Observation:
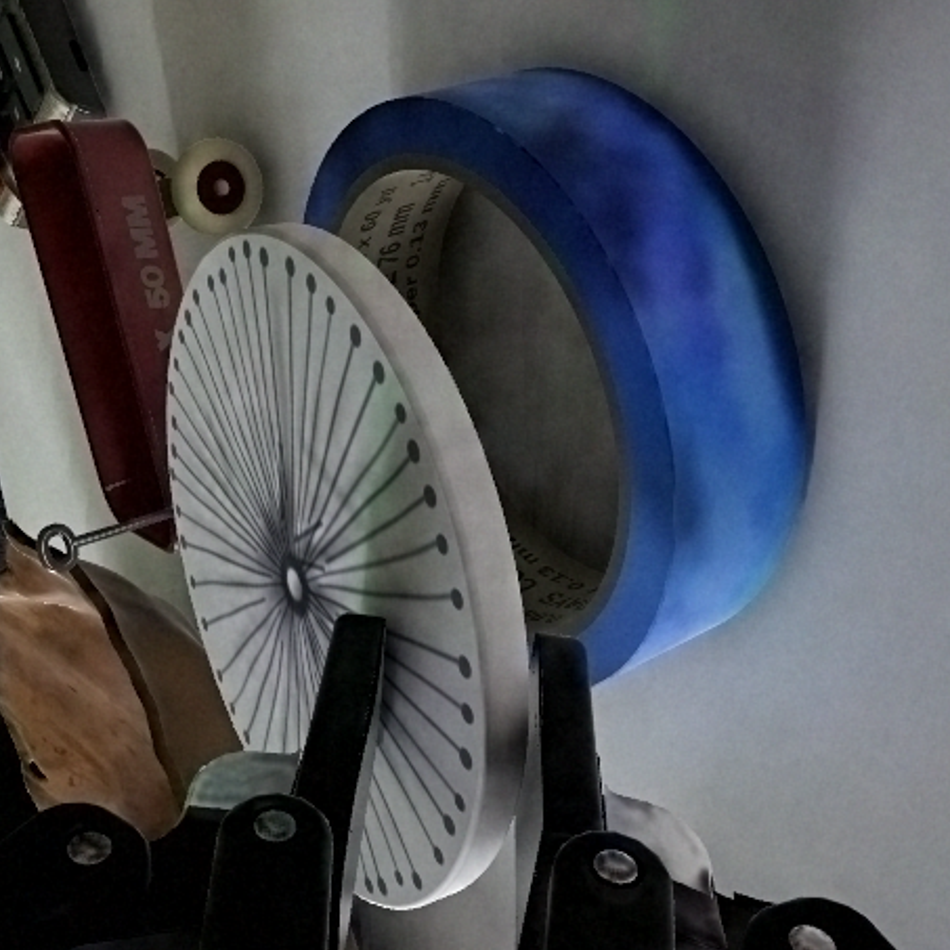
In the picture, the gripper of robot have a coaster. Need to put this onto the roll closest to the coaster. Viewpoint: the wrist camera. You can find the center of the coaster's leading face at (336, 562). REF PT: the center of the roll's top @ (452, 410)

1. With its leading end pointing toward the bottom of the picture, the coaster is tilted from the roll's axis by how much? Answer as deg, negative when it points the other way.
7

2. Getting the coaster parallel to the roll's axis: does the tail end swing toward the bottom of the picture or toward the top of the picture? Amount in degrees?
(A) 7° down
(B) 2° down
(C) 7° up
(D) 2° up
A

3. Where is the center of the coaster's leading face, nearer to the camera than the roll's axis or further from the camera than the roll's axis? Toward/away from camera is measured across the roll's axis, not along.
Further

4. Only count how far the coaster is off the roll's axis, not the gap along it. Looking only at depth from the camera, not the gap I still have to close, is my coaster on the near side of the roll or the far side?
It's on the far side.

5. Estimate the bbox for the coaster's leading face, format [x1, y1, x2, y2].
[204, 221, 536, 892]

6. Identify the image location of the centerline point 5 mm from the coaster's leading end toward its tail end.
(307, 569)

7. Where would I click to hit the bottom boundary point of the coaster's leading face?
(422, 889)

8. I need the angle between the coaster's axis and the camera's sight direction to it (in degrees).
66°

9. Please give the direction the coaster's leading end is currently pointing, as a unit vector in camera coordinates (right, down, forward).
[0.88, -0.21, 0.43]

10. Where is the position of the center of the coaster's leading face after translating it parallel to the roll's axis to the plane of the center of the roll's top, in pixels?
(466, 509)
